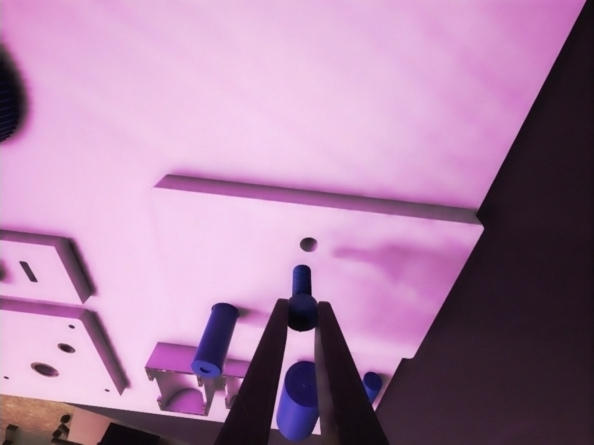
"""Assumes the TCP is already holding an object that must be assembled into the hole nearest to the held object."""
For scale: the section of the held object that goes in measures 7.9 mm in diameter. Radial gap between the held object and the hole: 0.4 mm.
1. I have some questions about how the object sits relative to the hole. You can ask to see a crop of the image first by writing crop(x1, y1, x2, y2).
crop(240, 230, 370, 360)
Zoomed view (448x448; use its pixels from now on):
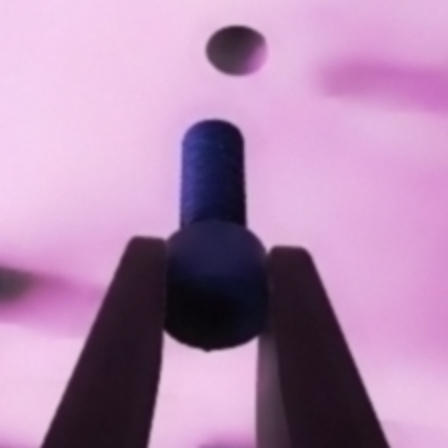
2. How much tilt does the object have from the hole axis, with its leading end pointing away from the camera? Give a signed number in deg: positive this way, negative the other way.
2
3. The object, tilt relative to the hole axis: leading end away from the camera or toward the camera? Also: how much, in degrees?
away, 2 degrees
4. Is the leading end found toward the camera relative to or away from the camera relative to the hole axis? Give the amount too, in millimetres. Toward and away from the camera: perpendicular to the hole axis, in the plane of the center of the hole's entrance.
away, 2 mm
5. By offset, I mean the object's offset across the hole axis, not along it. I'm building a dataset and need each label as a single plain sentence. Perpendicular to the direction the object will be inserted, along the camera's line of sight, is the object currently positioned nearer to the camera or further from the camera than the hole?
It is positioned further from the camera.
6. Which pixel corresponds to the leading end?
(213, 139)
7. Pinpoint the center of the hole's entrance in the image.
(238, 51)
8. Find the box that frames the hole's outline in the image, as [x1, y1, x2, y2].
[206, 26, 269, 75]
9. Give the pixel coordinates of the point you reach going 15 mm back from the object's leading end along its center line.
(213, 225)
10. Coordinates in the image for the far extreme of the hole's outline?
(235, 75)
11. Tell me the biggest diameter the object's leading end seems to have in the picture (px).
61 px
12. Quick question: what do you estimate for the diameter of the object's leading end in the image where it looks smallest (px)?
46 px
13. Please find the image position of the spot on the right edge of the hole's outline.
(269, 54)
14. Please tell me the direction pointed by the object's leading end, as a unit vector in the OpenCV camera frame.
[0.01, -0.53, 0.84]
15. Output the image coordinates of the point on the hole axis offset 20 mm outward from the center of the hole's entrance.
(230, 152)
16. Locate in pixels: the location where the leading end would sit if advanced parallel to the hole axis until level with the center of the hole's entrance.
(220, 63)
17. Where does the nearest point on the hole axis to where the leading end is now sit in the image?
(232, 127)
